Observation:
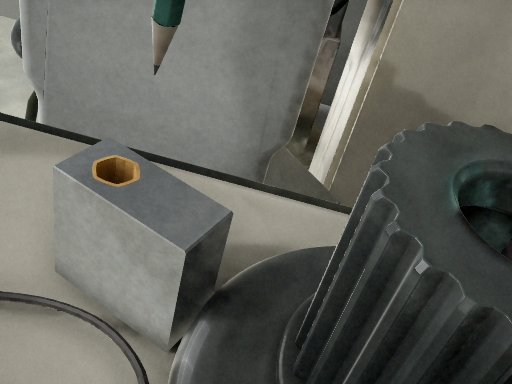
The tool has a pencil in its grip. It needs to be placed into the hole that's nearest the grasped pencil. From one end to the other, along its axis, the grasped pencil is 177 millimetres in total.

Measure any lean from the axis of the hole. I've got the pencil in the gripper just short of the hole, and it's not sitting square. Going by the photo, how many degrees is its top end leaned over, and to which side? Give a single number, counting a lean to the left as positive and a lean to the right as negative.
-3°
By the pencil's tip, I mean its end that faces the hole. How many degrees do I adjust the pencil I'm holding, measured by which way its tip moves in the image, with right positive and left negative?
3°
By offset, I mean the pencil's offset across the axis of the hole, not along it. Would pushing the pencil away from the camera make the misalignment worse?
Yes
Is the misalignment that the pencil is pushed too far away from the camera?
Yes
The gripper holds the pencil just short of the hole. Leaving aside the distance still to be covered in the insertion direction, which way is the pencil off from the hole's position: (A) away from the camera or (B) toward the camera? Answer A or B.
A
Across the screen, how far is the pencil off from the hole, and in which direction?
8.1 mm to the right
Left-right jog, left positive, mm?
8.1 mm
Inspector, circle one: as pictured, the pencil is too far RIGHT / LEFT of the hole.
Right
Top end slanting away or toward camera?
toward
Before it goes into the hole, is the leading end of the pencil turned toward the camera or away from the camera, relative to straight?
away
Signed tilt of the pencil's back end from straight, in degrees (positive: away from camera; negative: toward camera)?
-11°
